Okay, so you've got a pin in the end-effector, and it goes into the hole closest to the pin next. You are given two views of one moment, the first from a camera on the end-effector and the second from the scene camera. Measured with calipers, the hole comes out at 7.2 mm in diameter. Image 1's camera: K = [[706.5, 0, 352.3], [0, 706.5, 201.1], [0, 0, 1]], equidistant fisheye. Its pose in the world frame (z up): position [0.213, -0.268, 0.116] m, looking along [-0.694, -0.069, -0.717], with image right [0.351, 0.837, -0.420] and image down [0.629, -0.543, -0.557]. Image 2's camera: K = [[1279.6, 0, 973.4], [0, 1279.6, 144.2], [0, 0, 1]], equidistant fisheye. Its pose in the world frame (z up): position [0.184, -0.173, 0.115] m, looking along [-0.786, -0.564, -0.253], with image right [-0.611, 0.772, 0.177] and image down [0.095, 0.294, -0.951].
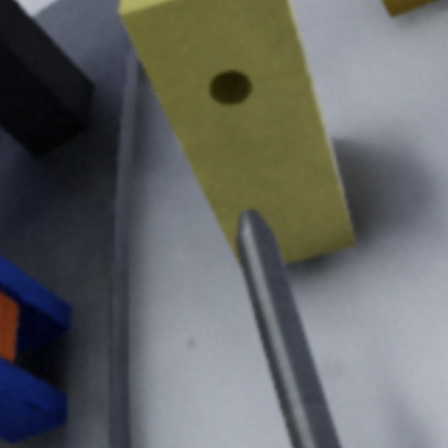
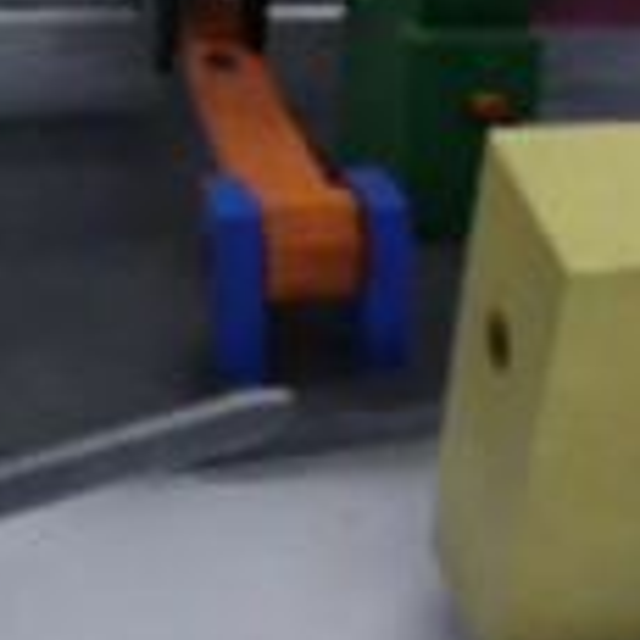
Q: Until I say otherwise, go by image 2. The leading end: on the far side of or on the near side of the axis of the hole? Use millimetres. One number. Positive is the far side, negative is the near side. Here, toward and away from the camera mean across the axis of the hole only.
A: 4.6
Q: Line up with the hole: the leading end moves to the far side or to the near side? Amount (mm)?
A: Near side, 4.6 mm
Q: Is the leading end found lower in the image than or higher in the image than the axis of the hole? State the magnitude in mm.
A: Lower, 4.0 mm
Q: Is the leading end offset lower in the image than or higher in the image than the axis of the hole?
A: Lower
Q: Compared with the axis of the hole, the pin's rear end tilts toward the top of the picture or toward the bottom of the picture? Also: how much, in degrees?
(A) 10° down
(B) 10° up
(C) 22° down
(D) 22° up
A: A
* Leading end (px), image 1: [248, 213]
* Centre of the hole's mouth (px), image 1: [230, 88]
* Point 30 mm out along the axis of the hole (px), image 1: [243, 220]
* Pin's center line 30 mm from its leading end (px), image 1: [300, 395]
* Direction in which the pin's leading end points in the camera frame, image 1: [-0.30, -0.78, 0.55]
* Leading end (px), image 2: [293, 401]
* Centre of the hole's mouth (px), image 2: [497, 340]
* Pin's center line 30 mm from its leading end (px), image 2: [36, 477]
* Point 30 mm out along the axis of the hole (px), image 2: [235, 368]
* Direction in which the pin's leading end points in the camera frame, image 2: [0.73, -0.21, 0.65]
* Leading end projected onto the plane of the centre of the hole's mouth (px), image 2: [489, 377]
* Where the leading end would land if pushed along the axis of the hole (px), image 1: [237, 115]
